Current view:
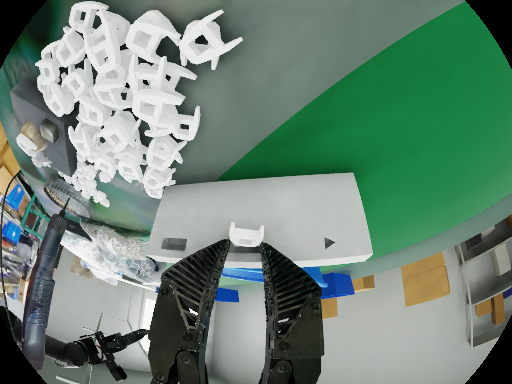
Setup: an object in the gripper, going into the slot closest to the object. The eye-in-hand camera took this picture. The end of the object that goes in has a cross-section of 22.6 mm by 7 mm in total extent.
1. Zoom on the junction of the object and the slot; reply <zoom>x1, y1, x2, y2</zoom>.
<zoom>200, 200, 300, 300</zoom>
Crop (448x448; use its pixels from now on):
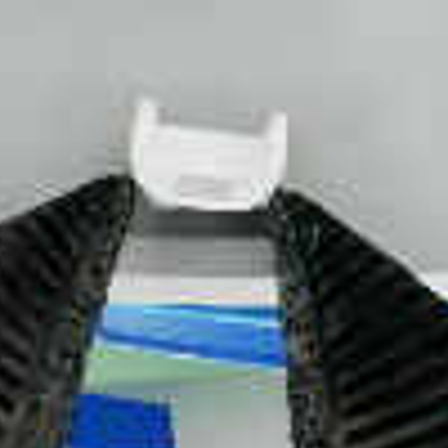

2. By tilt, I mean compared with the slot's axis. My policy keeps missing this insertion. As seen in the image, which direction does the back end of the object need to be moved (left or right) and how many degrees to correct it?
Left, 16 degrees

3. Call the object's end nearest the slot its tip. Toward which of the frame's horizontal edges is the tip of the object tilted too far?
Toward the top edge

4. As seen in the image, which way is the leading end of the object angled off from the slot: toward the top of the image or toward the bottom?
top

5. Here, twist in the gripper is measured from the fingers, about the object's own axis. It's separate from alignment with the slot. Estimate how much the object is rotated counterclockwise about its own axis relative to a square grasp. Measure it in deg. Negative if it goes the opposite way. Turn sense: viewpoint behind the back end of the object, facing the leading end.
-1

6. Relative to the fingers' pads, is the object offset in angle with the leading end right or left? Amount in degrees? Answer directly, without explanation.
Left, 2°
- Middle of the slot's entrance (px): [197, 207]
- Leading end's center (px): [201, 189]
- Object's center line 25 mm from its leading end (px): [209, 139]
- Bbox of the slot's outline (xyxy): [121, 175, 273, 238]
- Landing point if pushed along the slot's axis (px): [213, 206]
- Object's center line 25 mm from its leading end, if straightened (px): [163, 131]
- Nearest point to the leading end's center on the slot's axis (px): [185, 190]
